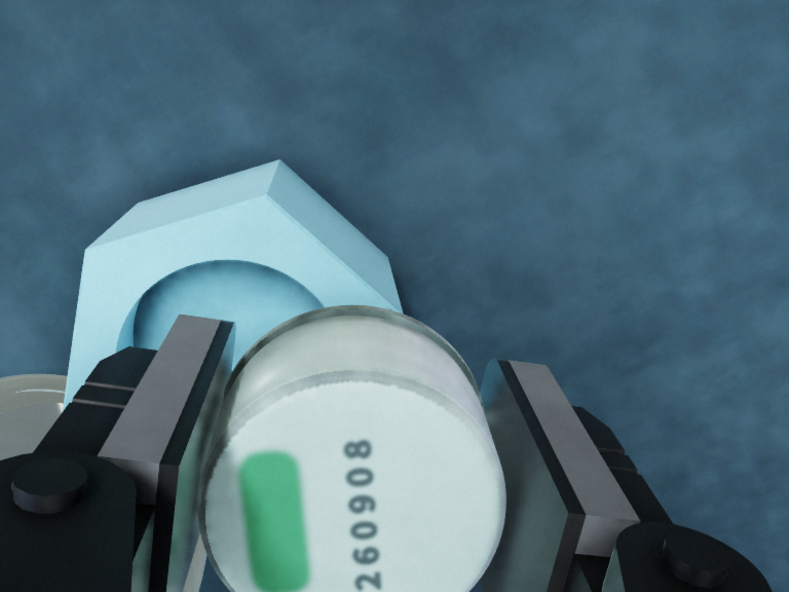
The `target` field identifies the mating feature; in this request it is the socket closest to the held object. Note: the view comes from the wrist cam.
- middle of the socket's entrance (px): [231, 368]
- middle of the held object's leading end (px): [351, 430]
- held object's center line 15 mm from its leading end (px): [353, 492]
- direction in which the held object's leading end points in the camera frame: [-0.06, -0.29, 0.95]
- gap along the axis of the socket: 26.7 mm
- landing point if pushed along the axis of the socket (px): [347, 352]

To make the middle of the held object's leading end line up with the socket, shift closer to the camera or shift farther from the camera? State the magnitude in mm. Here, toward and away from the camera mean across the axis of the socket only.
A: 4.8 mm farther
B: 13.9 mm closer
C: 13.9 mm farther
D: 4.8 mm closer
A

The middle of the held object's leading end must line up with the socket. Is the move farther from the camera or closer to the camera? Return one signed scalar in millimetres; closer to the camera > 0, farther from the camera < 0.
-4.8

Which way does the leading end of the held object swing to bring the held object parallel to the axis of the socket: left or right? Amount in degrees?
1° left

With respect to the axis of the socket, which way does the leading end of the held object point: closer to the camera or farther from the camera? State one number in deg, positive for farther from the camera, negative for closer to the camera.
0
